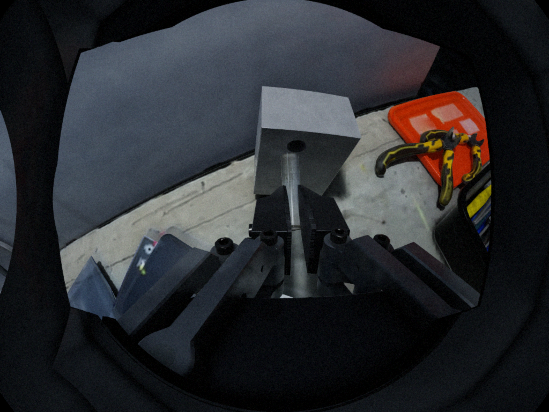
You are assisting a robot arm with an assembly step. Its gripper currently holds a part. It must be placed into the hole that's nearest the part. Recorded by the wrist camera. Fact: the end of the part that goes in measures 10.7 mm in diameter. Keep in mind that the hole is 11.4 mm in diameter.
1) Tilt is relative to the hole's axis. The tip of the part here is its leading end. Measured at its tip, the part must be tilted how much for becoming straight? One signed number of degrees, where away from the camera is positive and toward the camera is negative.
+7°

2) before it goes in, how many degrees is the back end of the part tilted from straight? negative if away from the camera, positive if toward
-7°

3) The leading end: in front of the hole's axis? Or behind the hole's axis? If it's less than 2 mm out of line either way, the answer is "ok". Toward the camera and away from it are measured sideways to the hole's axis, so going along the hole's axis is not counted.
Behind

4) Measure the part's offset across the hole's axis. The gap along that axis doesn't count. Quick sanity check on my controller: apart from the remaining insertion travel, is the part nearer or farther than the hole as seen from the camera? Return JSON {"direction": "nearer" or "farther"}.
{"direction": "farther"}

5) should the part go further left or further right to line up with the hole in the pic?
further right

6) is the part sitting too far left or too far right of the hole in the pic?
too far left

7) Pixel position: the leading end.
(289, 156)

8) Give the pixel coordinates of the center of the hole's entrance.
(296, 146)

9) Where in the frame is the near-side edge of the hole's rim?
(296, 140)

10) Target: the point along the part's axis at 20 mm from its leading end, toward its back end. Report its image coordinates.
(291, 187)

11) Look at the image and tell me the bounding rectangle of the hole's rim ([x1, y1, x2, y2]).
[286, 140, 306, 152]

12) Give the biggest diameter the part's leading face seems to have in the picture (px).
18

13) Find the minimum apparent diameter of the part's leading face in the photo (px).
8

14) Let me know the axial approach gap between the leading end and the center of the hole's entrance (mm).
1.1

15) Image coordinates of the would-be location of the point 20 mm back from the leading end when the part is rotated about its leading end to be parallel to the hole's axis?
(291, 185)

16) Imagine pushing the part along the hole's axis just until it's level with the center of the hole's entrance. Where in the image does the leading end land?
(289, 155)
